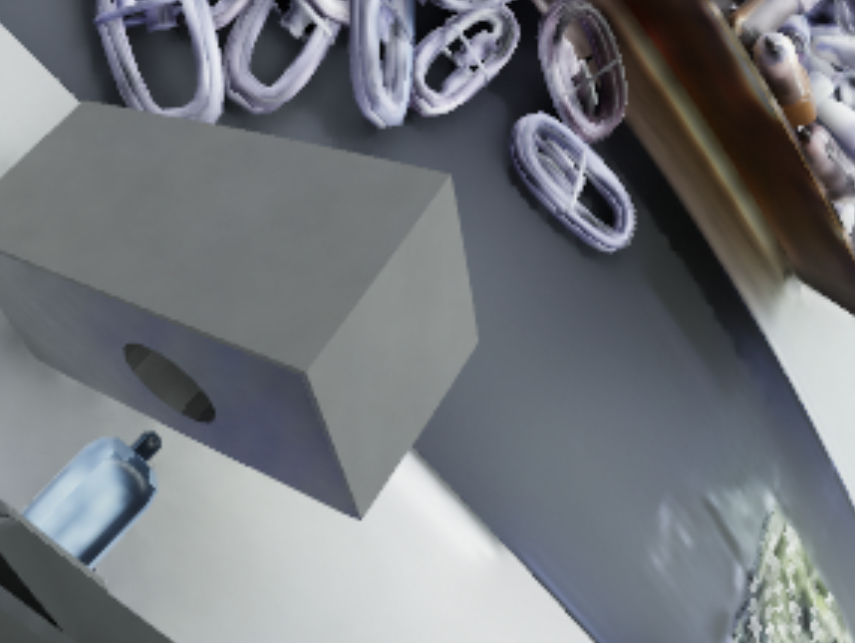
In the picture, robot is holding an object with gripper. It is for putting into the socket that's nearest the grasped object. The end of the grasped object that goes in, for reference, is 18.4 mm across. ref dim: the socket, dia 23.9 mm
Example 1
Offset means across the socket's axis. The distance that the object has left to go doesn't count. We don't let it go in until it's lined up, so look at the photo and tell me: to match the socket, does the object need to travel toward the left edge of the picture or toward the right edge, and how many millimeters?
Toward the left edge, 5.0 mm
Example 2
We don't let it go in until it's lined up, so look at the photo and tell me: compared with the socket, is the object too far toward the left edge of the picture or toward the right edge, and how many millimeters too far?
Toward the right edge, 5.0 mm
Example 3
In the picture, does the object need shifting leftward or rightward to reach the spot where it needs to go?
It needs shifting leftward.
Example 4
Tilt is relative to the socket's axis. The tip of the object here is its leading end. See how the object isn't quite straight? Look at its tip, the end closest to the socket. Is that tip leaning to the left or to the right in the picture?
Right
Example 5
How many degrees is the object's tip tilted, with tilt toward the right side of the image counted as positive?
4°
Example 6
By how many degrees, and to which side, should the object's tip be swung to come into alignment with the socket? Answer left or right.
4 degrees, left
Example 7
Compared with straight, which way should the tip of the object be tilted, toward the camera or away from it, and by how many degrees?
Away from the camera, 13°
